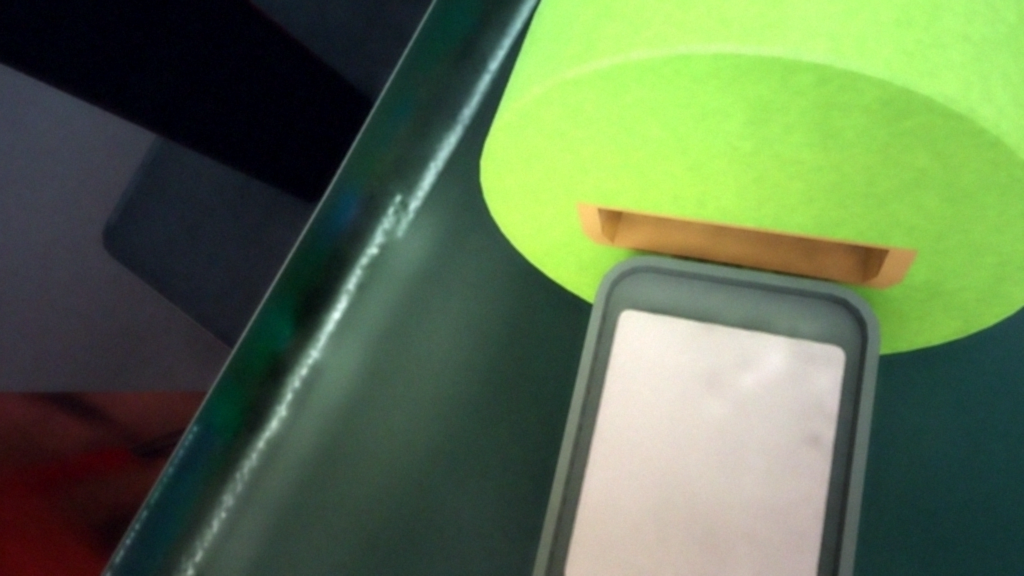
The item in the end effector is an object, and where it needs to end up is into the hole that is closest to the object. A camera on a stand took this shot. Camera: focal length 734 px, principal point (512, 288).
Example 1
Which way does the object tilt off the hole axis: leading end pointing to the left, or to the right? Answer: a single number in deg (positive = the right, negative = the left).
-1
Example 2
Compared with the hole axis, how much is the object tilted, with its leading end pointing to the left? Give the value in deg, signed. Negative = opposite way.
1
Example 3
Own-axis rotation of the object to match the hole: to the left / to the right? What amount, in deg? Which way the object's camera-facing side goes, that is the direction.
left, 1°
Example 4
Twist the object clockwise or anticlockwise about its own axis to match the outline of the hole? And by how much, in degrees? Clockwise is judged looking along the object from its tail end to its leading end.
anticlockwise, 1°
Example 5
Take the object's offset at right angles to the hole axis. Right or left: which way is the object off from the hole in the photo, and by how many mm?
Right, 2.0 mm
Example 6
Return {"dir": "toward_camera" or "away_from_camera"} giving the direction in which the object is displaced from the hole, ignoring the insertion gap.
{"dir": "away_from_camera"}
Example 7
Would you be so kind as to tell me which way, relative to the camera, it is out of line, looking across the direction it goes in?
Away from the camera
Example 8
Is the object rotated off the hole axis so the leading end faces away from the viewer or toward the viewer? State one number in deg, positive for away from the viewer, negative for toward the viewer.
-10
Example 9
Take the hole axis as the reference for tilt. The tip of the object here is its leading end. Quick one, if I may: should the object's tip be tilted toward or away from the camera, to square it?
Away
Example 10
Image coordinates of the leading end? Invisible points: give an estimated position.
(737, 278)
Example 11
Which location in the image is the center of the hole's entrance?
(732, 246)
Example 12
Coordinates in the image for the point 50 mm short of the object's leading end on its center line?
(690, 546)
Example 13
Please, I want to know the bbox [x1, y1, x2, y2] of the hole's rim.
[597, 207, 888, 280]
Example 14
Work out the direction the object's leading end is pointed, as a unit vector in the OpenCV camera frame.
[0.24, -0.94, 0.24]
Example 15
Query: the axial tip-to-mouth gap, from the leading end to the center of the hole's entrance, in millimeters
3.9 mm
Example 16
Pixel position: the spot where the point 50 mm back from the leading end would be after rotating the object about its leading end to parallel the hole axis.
(684, 542)
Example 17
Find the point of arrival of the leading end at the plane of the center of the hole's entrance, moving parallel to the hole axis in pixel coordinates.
(740, 260)
